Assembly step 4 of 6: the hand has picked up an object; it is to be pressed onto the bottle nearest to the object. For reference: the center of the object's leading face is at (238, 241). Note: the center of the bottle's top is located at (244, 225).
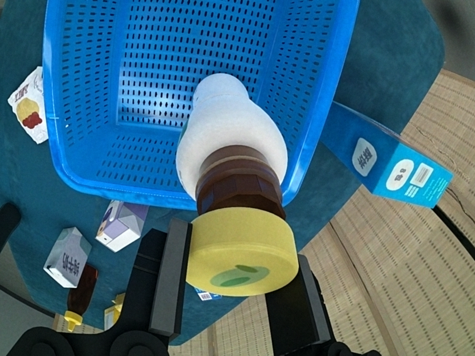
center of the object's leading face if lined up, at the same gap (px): (247, 240)
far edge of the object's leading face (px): (244, 265)

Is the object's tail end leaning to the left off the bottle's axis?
yes

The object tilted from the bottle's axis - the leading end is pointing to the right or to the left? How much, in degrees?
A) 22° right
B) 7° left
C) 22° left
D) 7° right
D
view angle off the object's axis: 57°

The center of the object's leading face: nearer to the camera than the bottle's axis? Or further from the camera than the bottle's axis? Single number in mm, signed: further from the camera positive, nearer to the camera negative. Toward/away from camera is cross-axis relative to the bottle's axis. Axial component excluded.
-0.5
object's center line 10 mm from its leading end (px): (238, 265)
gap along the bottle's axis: 8.3 mm

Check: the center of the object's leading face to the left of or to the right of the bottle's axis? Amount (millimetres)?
left, 3.1 mm

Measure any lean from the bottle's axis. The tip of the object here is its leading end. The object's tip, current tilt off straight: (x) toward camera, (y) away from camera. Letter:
x

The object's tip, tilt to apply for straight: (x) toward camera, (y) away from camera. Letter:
y
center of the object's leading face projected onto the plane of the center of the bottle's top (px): (236, 225)

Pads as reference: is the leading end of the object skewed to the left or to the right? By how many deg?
0°
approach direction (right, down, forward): [-0.11, -0.54, 0.83]
